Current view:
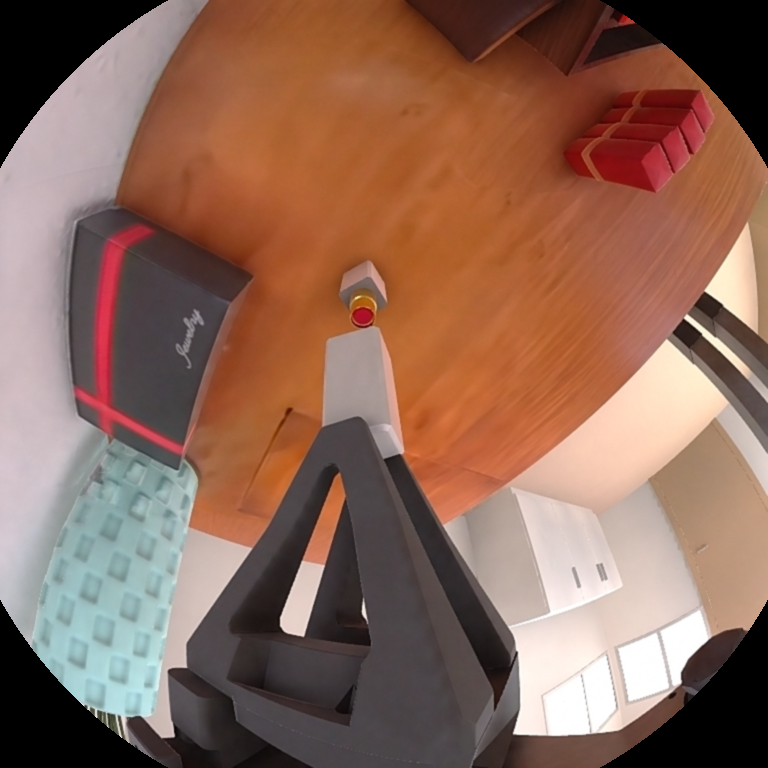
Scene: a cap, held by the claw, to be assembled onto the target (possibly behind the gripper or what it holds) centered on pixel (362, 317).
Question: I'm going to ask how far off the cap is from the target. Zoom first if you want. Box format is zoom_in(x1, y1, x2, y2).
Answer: zoom_in(270, 270, 440, 440)
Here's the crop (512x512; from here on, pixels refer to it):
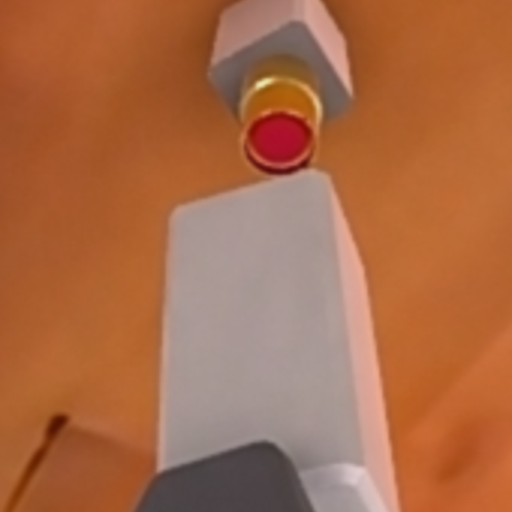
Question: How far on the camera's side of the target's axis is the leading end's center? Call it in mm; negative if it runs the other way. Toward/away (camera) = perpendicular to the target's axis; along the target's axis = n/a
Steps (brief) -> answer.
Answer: Leading end at [269, 245], target at [279, 144]
Gap along the axis ≈ 35.6 mm
Pushed straight on, it lands at [273, 128]
Its miss has a component of 15.9 px toward the camera
Scale that way ≈ 5.35 px/mm
Offset = 15.9 / 5.35 = 3.0 mm
Answer: +3.0
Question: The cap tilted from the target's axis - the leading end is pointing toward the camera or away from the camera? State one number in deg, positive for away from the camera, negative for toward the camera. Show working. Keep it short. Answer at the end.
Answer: Leading end at [269, 245]
30 mm back along its center line: [280, 432]
If it were straight, that would be at [266, 399]
The difference has a component of 36.7 px away from the camera
At about 6.6 px/mm, that's 36.7 / 6.6 = 5.6 mm
Its rear end leans asin(5.6 / 30) = 11° that way, so its leading end points toward the camera
Answer: -11
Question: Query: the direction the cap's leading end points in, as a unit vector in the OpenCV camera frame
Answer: [-0.09, -0.77, 0.64]
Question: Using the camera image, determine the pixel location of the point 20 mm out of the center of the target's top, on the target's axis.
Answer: [278, 204]
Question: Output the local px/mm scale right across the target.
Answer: 6.0
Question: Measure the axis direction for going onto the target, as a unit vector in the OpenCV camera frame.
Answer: [-0.05, -0.63, 0.77]
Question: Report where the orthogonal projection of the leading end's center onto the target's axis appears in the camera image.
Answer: [277, 264]
